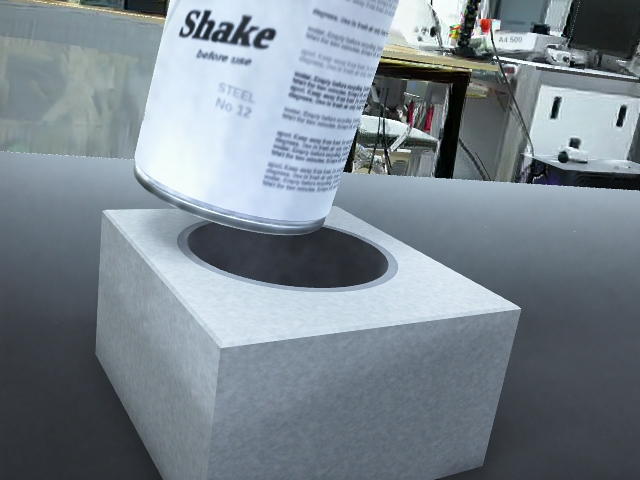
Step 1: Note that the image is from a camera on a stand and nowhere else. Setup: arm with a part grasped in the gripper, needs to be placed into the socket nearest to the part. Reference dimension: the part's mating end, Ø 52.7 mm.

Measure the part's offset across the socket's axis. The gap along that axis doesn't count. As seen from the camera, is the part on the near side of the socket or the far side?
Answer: far
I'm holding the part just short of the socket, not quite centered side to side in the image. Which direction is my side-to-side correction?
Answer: Rightward.
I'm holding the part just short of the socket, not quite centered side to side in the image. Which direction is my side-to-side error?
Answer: Leftward.
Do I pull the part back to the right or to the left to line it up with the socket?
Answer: right
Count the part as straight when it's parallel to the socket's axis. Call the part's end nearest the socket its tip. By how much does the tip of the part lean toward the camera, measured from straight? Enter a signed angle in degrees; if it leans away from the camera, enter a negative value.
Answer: -1.7°
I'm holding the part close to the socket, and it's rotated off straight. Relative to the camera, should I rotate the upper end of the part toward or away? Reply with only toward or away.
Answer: away
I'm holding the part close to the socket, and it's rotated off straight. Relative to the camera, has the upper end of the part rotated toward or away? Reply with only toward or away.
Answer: toward
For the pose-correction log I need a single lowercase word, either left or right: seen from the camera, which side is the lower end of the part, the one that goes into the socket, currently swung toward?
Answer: left
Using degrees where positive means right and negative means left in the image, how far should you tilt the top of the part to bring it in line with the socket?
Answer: -9.3°
